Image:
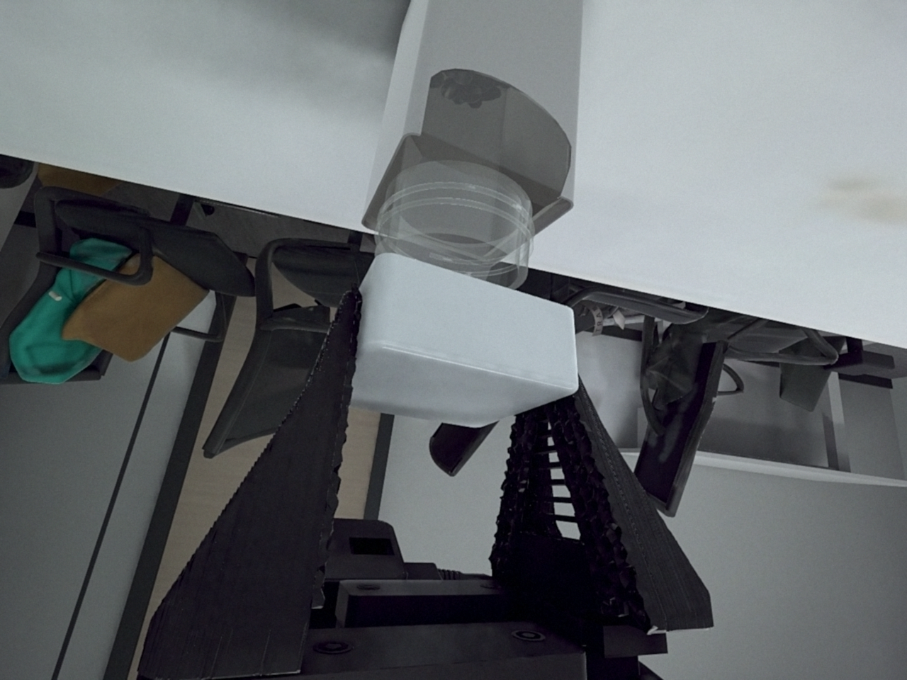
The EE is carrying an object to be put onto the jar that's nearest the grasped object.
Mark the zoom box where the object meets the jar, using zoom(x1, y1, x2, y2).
zoom(310, 150, 650, 490)
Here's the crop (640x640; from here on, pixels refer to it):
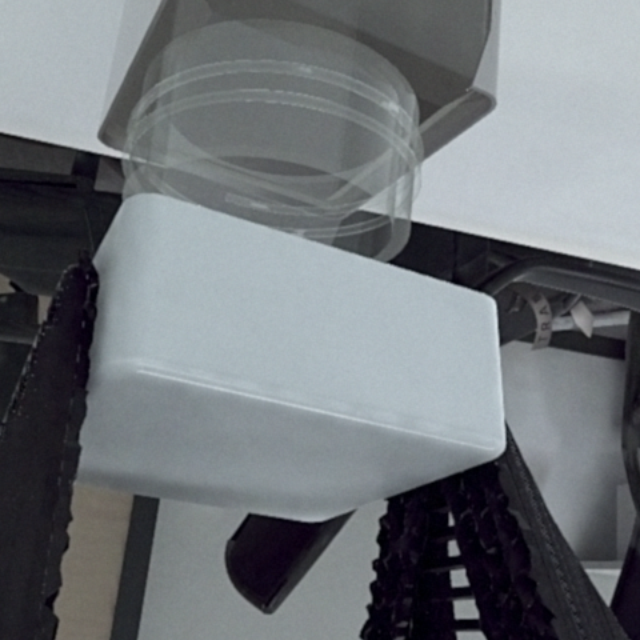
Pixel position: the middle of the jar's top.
[265, 223]
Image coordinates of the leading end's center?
[252, 328]
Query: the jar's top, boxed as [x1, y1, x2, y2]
[123, 145, 409, 279]
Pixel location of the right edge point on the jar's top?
[406, 243]
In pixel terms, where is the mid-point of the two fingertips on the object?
[273, 316]
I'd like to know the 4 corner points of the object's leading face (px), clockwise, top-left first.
[132, 183], [508, 300], [321, 412], [44, 351]
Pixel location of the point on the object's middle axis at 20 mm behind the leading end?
[244, 440]
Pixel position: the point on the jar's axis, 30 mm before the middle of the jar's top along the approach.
[243, 382]
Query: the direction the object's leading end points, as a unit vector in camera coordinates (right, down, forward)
[0.05, -0.91, 0.41]
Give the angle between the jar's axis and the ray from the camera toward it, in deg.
64°
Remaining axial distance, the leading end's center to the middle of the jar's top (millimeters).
21 mm
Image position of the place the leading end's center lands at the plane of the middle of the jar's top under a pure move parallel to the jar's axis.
[267, 215]
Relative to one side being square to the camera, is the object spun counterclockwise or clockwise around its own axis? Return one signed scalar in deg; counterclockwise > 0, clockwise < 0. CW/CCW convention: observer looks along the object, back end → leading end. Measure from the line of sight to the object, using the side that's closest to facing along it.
-22
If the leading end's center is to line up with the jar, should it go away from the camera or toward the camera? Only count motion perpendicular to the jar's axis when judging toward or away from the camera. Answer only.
Away
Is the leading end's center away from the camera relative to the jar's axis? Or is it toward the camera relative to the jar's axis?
Toward
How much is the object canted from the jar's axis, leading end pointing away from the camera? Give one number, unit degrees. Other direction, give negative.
+8
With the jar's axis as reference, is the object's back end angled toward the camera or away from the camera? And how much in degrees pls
Toward, 8°
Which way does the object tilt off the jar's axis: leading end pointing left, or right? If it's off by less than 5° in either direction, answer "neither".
neither
